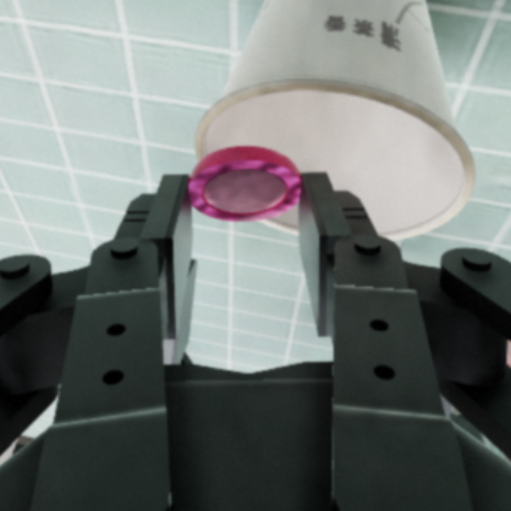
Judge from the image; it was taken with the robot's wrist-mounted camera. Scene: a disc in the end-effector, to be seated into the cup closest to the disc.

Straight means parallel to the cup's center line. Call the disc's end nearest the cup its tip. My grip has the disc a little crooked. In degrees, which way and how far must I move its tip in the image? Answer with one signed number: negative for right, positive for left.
-11°
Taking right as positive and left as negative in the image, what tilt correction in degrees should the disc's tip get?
11°
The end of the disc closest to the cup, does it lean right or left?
It leans left.
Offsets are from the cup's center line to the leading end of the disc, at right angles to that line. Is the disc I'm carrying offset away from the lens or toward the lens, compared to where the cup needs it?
It's offset toward the lens.
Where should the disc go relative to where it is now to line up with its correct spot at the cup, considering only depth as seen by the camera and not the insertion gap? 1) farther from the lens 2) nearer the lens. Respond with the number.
1
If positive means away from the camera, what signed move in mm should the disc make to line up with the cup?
+2 mm
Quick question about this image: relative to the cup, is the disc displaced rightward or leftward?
It's displaced leftward.
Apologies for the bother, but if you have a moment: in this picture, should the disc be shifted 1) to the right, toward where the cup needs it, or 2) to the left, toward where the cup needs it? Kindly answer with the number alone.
1
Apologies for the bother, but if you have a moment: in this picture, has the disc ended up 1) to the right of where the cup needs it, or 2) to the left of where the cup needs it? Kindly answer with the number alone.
2
